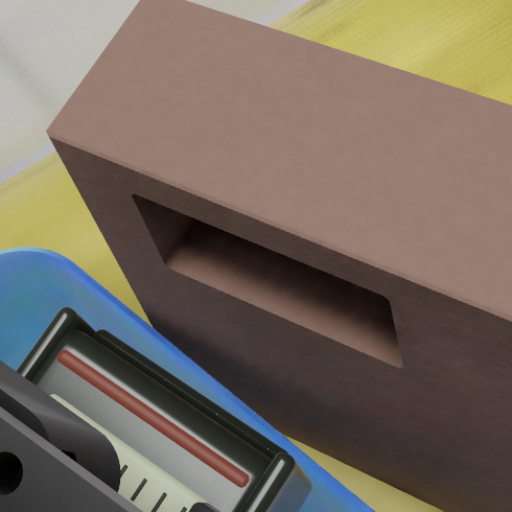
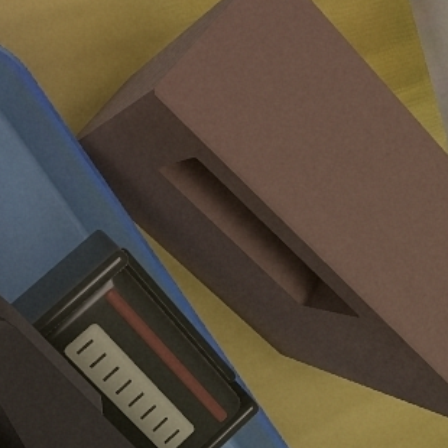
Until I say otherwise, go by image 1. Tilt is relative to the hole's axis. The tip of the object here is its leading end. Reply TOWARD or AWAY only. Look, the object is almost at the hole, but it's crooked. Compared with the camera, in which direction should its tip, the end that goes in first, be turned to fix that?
AWAY

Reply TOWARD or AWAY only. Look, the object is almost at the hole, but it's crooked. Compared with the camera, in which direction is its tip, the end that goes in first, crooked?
TOWARD

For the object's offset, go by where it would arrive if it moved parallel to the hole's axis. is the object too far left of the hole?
yes

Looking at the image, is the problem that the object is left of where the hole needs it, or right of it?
It's left of it.

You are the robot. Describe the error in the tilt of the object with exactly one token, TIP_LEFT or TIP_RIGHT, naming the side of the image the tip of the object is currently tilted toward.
TIP_RIGHT

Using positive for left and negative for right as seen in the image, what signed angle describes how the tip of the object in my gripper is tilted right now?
-3°

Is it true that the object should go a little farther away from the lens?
No
